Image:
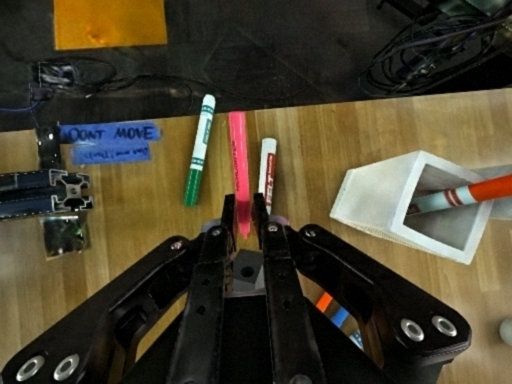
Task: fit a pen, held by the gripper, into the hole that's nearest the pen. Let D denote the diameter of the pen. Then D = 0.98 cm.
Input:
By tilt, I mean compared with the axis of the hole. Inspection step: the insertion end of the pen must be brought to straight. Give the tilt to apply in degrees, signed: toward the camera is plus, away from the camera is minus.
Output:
9°

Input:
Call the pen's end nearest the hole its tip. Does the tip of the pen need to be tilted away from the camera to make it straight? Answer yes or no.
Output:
no
